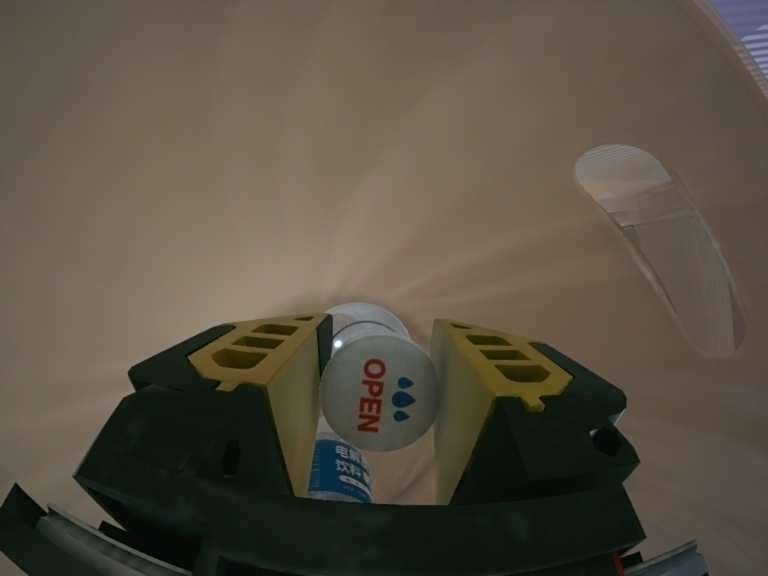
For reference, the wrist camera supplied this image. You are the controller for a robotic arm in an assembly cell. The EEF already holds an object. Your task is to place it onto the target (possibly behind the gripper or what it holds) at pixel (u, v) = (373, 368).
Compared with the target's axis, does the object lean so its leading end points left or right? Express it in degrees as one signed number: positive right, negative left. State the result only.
+10.7
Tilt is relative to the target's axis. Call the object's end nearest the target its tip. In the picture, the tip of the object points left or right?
right
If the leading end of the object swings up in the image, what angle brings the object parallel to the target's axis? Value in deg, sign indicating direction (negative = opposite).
-3.7
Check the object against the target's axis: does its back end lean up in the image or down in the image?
down
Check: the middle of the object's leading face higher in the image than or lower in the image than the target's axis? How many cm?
lower, 0.35 cm
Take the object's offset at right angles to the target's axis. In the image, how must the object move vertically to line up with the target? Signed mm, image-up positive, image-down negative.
+3.5 mm
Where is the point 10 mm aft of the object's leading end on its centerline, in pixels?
(380, 393)
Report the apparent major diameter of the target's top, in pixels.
81 px
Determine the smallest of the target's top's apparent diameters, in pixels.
79 px
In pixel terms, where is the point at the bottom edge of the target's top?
(373, 408)
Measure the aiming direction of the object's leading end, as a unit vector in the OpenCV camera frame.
[-0.03, 0.04, 1.00]
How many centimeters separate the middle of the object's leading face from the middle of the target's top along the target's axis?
Unclear when looking along the axis: probably 0.90 to 2.30 cm. A look from the side would help.
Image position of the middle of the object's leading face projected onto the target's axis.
(381, 374)
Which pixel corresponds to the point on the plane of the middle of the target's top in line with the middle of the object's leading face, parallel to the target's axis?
(372, 378)
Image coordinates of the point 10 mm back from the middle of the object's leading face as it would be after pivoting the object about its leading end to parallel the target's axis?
(387, 391)
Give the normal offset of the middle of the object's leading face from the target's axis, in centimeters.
0.36 cm
